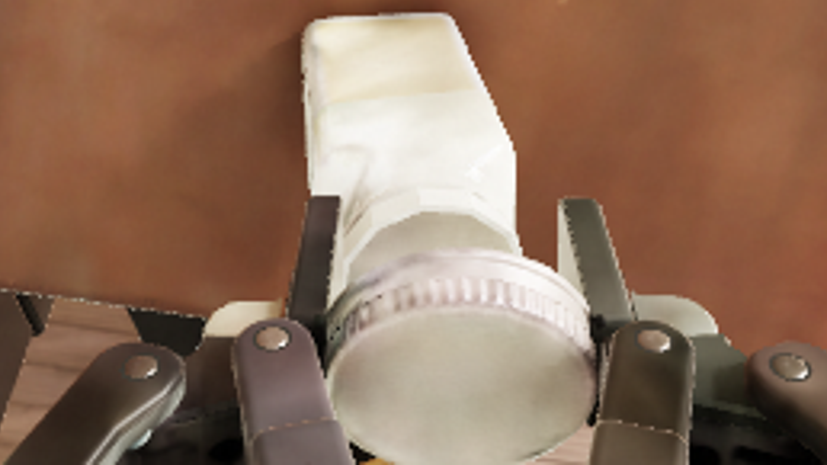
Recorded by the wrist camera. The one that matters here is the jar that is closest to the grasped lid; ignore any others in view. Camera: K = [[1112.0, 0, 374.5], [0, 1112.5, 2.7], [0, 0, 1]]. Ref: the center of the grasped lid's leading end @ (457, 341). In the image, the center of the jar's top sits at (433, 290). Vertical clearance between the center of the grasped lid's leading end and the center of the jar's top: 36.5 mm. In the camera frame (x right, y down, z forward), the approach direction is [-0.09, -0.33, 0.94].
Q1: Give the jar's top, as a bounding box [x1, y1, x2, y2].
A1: [336, 204, 529, 370]
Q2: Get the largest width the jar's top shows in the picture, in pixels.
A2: 194
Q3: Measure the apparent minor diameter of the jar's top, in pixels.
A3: 163
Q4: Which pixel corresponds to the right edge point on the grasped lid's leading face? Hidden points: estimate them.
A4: (595, 323)
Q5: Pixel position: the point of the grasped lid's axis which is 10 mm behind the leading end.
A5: (460, 395)
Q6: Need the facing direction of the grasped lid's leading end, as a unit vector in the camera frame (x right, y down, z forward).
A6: [0.00, -0.57, 0.82]
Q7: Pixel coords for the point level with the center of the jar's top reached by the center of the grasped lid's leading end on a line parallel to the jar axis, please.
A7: (425, 224)
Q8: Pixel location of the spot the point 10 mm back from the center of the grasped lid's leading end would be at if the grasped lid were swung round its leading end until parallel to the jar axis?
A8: (467, 382)
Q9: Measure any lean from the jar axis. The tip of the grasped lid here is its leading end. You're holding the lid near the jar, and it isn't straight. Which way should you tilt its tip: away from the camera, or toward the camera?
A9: away
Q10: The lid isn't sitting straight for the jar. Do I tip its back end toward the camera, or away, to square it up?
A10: Toward
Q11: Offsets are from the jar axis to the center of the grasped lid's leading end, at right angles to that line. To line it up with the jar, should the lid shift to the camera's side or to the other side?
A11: the other side
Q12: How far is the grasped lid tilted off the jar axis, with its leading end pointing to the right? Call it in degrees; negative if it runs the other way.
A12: 9
